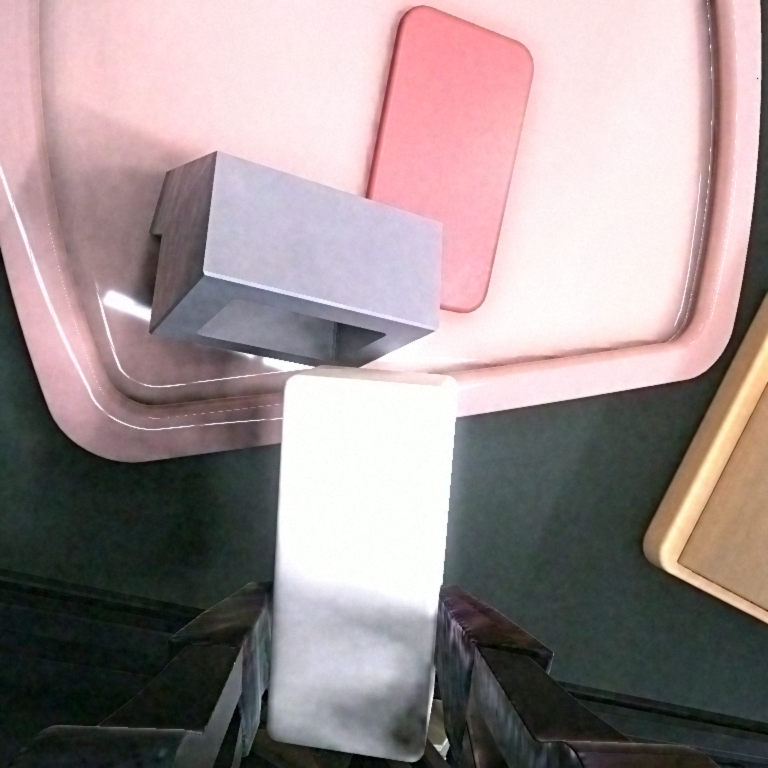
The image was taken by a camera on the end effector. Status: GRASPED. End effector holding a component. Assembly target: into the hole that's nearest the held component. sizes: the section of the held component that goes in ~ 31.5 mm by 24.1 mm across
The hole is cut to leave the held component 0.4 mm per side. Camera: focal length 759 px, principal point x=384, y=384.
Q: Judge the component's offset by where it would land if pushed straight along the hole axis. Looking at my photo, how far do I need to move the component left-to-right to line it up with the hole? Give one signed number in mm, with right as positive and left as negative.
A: -17.8 mm

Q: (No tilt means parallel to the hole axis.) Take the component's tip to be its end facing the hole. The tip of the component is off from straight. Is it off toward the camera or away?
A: toward

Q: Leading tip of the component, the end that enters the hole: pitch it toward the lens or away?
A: Away

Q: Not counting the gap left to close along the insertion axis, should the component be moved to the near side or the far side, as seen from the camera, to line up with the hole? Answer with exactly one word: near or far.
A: far
